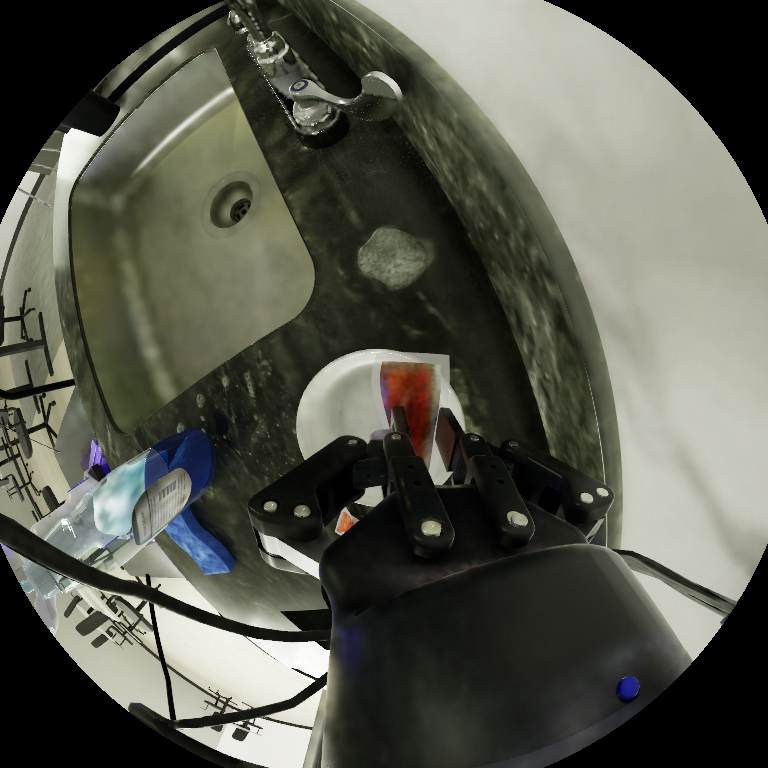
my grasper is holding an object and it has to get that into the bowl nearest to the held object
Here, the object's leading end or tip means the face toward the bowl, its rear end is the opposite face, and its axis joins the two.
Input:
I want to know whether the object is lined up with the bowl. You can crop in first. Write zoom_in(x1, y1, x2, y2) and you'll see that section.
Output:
zoom_in(200, 230, 570, 600)
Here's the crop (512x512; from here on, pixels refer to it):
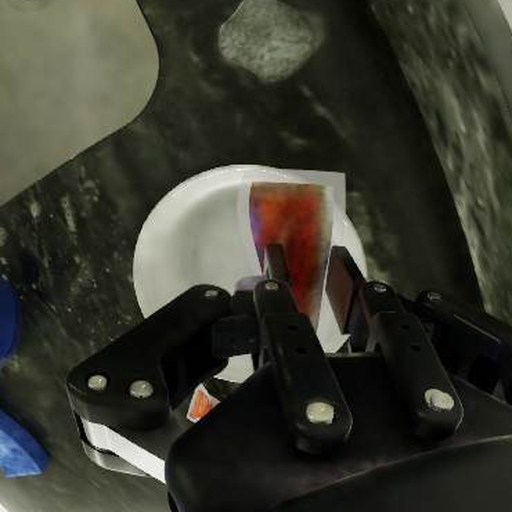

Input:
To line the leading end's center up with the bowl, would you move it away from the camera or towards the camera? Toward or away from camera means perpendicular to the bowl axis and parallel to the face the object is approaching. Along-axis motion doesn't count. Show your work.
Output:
Leading end at [282, 275], bowl at [246, 286]
Gap along the axis ≈ 14.5 mm
Pushed straight in, it lands at [283, 264]
Its miss has a component of 27.8 px towards the camera
Scale that way ≈ 1.92 px/mm
Offset = 27.8 / 1.92 = 14.5 mm
Answer: away

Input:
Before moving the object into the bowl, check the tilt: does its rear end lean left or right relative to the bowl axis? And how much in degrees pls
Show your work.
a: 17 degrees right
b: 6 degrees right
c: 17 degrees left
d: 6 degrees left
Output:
Leading end at [282, 275]
10 mm back along its center line: [284, 281]
If it were straight, that would be at [281, 283]
The difference has a component of 2.5 px right
At about 2.38 px/mm, that's 2.5 / 2.38 = 1.1 mm
Its rear end leans asin(1.1 / 10) = 6° that way, so its leading end points left
Answer: b

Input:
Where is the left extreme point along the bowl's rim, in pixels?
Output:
[137, 265]

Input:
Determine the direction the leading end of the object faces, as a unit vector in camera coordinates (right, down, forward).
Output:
[-0.03, -0.12, 0.99]

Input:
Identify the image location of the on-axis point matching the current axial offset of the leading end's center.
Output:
[243, 298]
